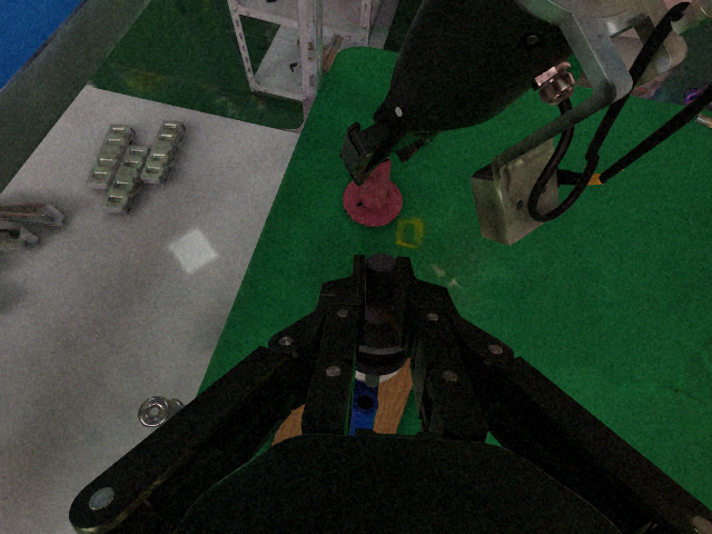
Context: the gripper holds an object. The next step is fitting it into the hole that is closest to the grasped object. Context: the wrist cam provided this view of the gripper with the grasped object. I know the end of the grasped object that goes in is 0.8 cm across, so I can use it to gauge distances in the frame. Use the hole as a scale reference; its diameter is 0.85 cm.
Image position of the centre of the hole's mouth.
[365, 401]

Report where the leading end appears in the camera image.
[372, 382]

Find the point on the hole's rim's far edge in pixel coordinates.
[366, 395]

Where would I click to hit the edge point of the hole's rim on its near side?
[363, 408]

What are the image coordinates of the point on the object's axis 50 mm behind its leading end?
[377, 312]

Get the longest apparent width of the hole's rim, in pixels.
14 px

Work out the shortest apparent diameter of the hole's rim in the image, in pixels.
12 px

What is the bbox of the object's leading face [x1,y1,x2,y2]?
[364, 376, 379, 388]

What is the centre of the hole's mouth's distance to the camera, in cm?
24.2 cm

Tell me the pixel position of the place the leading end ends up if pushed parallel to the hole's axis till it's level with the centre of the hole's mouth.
[364, 414]

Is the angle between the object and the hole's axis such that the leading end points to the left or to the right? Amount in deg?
Right, 6°

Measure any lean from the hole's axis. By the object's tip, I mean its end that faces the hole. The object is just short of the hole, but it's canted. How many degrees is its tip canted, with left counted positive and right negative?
-6°

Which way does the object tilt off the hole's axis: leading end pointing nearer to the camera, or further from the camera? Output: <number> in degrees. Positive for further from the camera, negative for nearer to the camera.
-4

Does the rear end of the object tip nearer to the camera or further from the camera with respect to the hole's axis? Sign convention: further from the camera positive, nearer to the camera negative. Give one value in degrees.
4

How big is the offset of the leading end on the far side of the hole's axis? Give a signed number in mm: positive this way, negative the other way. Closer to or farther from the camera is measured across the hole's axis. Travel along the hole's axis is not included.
-8.3

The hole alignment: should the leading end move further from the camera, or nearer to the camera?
Further
